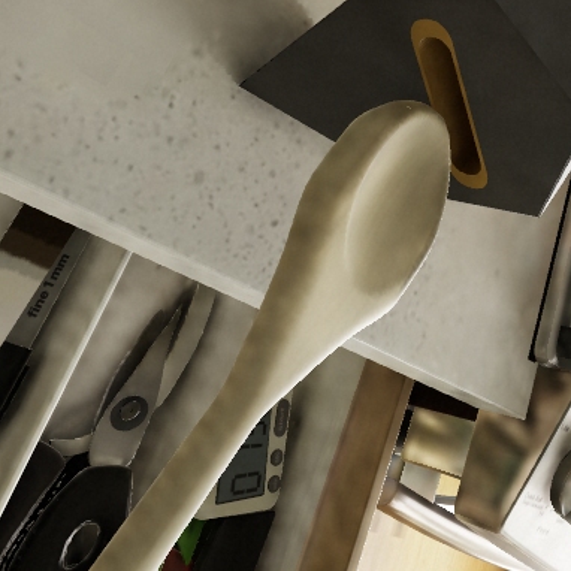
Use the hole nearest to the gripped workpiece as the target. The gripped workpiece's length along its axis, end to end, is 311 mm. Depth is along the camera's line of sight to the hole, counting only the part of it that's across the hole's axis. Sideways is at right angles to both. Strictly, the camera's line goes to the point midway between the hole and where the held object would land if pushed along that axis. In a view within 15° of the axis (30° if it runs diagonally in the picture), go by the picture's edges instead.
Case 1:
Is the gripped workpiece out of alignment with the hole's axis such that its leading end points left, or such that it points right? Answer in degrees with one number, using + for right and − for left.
-6

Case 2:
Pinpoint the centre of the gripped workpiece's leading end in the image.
(439, 123)

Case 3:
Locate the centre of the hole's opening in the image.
(450, 110)

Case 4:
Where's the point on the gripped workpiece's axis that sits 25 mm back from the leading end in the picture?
(404, 174)

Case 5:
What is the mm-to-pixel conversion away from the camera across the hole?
2.0

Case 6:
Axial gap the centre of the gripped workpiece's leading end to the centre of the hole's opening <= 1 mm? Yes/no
No

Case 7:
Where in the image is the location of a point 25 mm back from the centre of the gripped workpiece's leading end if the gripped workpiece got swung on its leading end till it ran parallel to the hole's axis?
(397, 168)

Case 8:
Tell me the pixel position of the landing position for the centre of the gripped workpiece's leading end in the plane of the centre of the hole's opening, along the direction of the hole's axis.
(451, 110)
